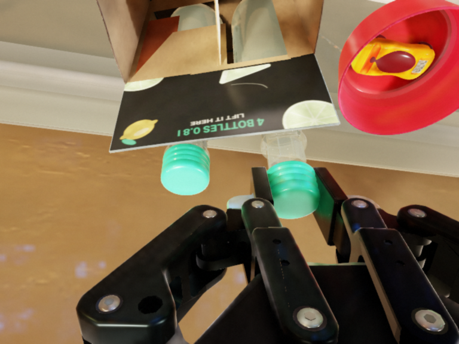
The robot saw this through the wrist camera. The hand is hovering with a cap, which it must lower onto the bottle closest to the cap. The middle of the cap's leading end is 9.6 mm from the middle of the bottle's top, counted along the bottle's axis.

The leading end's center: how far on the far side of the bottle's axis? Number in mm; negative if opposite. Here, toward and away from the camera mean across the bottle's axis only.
-3

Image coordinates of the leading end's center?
(288, 177)

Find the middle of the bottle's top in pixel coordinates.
(287, 166)

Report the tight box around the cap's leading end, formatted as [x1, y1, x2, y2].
[262, 159, 315, 193]

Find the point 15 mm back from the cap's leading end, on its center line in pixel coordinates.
(292, 202)

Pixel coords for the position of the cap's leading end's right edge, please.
(315, 172)

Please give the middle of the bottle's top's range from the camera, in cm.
17.8 cm

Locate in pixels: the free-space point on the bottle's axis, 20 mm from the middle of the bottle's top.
(293, 198)

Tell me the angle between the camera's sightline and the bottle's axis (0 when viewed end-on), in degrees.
50°

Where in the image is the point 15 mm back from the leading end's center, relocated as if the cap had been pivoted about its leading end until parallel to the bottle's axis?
(293, 202)

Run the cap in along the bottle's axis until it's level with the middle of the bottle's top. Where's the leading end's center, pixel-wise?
(286, 162)
